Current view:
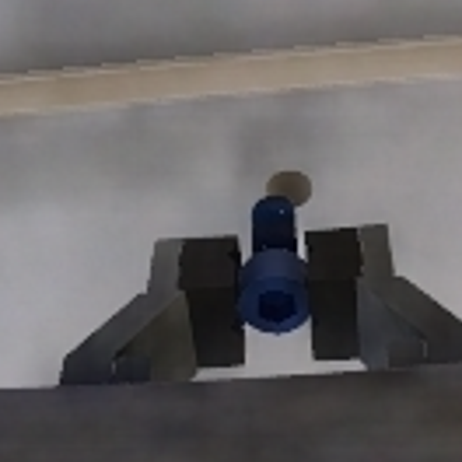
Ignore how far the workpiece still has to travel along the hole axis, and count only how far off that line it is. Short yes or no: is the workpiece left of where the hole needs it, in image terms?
Yes
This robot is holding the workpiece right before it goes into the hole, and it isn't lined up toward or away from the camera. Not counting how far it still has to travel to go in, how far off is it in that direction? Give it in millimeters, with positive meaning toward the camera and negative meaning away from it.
+1.7 mm
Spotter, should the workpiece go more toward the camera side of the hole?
No
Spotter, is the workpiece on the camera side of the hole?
Yes
